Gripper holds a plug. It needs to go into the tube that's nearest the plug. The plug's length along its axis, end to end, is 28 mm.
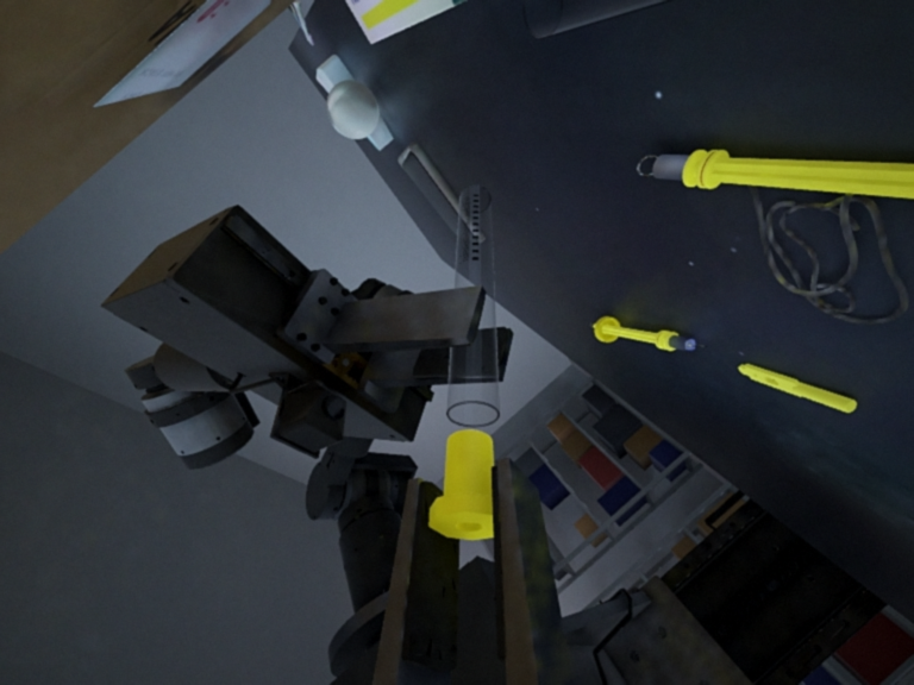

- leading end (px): (469, 441)
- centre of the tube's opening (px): (473, 415)
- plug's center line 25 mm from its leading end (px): (469, 515)
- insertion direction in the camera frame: [0.04, -0.78, 0.63]
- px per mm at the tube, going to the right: 2.8
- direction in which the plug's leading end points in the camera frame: [0.03, -0.71, 0.70]
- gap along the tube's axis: 7.0 mm
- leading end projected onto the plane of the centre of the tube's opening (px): (470, 423)
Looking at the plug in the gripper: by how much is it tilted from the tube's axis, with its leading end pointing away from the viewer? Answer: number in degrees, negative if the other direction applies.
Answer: +6
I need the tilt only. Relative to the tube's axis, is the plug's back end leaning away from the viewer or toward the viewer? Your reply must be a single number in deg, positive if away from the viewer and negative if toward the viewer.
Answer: -6
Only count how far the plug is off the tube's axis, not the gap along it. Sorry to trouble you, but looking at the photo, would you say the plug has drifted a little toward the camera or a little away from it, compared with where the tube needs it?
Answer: away
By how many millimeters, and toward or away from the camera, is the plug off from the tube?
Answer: 5.6 mm away from the camera.
